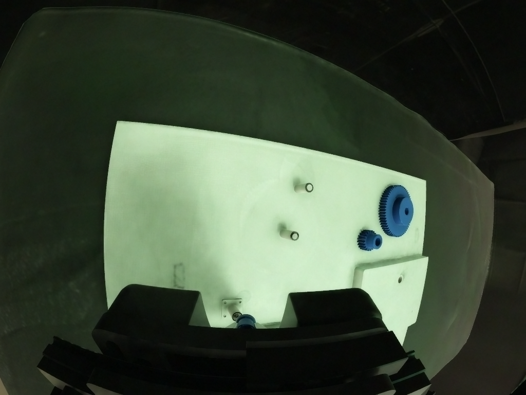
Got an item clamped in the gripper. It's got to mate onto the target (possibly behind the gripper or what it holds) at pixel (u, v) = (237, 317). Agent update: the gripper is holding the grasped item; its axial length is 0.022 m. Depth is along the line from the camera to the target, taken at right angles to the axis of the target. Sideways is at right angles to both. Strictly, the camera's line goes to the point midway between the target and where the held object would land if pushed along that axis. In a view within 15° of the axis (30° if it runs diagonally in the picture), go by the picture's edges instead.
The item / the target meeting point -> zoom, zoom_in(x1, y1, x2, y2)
zoom_in(210, 290, 310, 390)
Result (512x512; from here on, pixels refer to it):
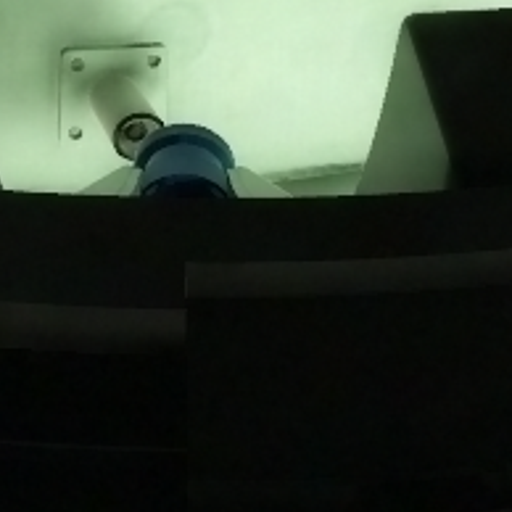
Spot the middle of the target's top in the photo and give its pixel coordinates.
x=140, y=138
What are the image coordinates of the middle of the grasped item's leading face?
x=184, y=164
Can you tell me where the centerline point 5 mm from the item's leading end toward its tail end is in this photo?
x=184, y=181
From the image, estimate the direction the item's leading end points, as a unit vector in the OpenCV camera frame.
[-0.06, 0.05, 1.00]
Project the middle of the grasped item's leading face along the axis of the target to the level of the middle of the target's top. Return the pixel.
x=163, y=135
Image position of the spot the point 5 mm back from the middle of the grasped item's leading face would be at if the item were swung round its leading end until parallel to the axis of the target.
x=195, y=181
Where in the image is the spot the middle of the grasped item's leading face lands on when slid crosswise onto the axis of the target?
x=159, y=168
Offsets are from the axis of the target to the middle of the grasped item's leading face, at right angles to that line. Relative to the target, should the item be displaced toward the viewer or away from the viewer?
Toward the viewer
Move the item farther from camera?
No
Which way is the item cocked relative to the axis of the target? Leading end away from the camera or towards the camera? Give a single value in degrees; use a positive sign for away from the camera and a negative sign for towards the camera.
+9
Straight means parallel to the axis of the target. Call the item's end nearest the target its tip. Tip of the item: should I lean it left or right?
Left.
